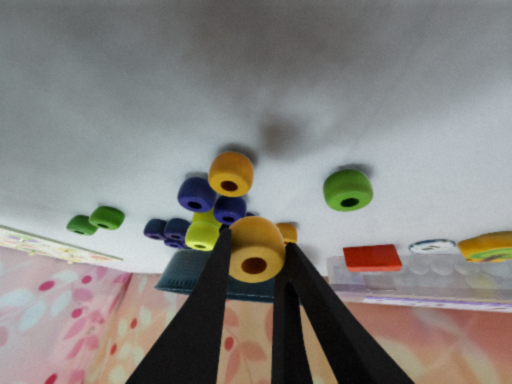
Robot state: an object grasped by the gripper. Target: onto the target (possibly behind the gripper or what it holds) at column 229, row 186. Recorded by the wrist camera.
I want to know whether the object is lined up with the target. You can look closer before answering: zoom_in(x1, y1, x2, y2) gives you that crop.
zoom_in(140, 130, 300, 290)
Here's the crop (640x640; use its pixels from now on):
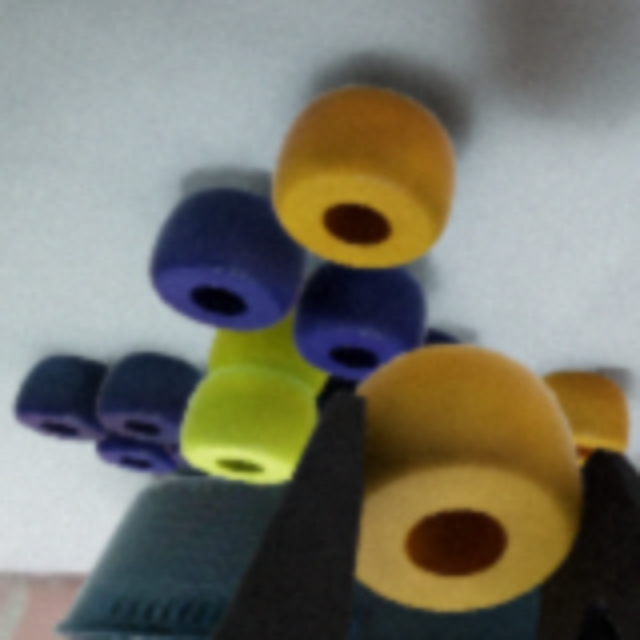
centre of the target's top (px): [356, 225]
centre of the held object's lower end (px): [451, 417]
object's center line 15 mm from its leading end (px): [455, 516]
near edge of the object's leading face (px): [467, 336]
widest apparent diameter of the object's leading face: 201 px
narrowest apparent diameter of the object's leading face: 150 px
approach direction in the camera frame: [0.08, -0.81, 0.58]
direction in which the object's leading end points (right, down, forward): [-0.05, -0.49, 0.87]
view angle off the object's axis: 44 degrees
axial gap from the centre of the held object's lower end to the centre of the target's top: 28.7 mm
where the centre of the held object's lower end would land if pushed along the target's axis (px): [469, 238]
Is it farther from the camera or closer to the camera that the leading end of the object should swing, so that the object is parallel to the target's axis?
closer
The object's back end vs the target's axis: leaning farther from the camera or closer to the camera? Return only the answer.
closer
